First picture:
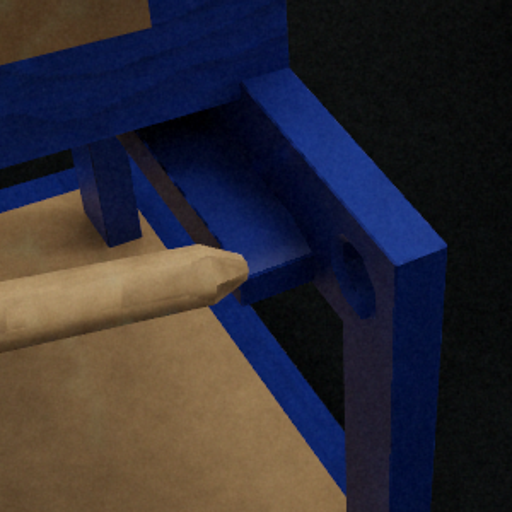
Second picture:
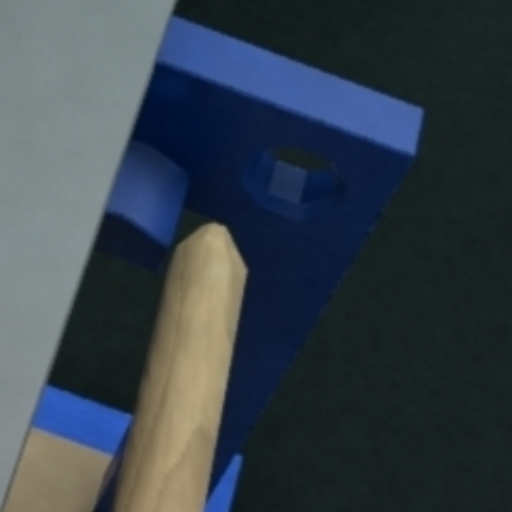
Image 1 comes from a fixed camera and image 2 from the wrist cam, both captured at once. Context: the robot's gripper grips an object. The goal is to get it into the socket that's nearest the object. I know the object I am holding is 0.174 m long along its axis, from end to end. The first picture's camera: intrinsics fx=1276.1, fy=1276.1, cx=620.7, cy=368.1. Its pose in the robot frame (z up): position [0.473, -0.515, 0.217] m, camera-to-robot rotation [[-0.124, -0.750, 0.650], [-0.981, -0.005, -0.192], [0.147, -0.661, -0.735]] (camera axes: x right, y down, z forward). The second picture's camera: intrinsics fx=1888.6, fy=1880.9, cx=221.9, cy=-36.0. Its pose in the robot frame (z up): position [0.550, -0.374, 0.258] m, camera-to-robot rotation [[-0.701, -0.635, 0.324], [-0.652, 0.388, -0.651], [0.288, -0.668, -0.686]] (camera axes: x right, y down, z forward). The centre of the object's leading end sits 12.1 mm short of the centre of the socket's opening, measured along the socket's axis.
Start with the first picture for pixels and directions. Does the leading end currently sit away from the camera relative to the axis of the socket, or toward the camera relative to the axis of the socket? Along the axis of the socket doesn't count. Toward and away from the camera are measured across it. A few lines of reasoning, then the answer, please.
The first picture: leading end at x=243, y=267, socket at x=353, y=277
The second picture: leading end at x=214, y=234, socket at x=294, y=182
Let g be the gap along the axis, d the offset away from the first picture's camera, and s the offset downward in the first picture
s ≈ -6.4 mm
In the first picture it looks 12.8 mm out along the axis: 0.94 g + 0.34 d + 0.01 s = 12.8
In the second picture it looks -7.2 mm across the axis (right is positive): -0.79 d + 0.62 s = -7.2
Solving: g = 12.2 mm, d = 4.1 mm
Answer: Away
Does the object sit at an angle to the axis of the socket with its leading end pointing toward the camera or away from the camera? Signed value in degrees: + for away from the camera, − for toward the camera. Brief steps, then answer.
If it were straight, the object would be seen about 74° from end-on
It's seen about 65° from end-on
Its back end leans 74 - 65 = 9° toward the camera, so its leading end points away from the camera
Answer: 9
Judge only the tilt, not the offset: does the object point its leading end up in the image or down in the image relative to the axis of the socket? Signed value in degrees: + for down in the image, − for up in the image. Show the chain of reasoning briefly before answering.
Leading end at x=243, y=267
20 mm back along its center line: x=94, y=298
If it were straight, that would be at x=94, y=322
The difference has a component of 21.9 px up in the image
At about 8.23 px/mm, that's 21.9 / 8.23 = 2.7 mm
Its back end leans asin(2.7 / 20) = 8° that way, so its leading end points down in the image
Answer: 8
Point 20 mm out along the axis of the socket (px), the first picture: x=214, y=331
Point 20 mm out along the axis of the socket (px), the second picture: x=260, y=319
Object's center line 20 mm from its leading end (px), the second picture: x=188, y=357
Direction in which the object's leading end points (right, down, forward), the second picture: [0.13, -0.51, 0.85]
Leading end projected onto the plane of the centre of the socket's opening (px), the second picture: x=237, y=154
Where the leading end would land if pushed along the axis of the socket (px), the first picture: x=325, y=237
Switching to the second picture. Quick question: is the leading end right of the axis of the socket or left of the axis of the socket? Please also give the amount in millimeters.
7.3 mm left
